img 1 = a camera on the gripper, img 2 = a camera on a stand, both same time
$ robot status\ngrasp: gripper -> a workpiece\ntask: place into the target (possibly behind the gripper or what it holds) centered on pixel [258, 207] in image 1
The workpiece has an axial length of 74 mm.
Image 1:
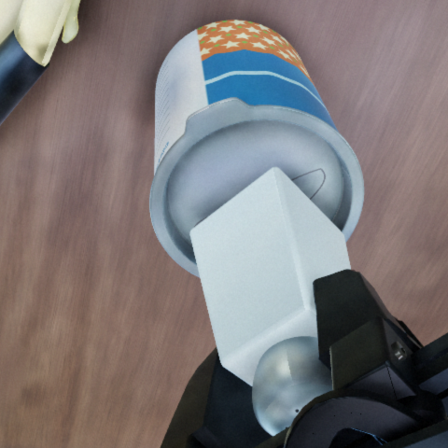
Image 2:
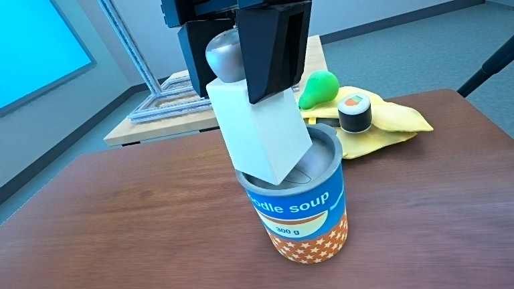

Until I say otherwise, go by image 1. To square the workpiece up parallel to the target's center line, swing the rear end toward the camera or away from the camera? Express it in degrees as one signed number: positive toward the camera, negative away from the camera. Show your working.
Leading end at (267, 232)
50 mm back along its center line: (293, 349)
If it were straight, that would be at (292, 345)
The difference has a component of 3.6 px away from the camera
At about 2.69 px/mm, that's 3.6 / 2.69 = 1.3 mm
Its rear end leans asin(1.3 / 50) = 1° that way, so its leading end points toward the camera
Answer: 1
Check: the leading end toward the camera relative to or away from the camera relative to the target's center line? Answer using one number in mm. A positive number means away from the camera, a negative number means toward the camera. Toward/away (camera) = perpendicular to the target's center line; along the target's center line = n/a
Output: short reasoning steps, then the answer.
Image 1: leading end at (267, 232), target at (258, 207)
Image 2: leading end at (273, 157), target at (285, 153)
Let g be the gap along the axis, d the offset away from image 1's camera, and s the offset to the right in image 1
s ≈ 1.2 mm
In image 1 it looks 8.2 mm out along the axis: 0.56 g + 0.83 d = 8.2
In image 2 it looks -0.2 mm out along the axis: 0.79 g - 0.16 d - 0.59 s = -0.2
Solving: g = 2.3 mm, d = 8.3 mm
Answer: 8.3
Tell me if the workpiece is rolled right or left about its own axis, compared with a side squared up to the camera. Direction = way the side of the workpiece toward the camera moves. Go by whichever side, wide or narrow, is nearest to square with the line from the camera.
left
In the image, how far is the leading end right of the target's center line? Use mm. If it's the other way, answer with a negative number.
1.2
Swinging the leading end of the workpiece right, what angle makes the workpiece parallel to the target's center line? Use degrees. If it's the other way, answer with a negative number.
0
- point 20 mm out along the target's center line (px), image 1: (266, 246)
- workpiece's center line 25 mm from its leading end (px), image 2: (261, 123)
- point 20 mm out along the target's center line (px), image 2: (277, 126)
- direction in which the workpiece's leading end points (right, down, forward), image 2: [0.31, 0.77, 0.56]
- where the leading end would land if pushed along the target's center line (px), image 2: (274, 160)
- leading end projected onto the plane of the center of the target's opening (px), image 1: (267, 227)
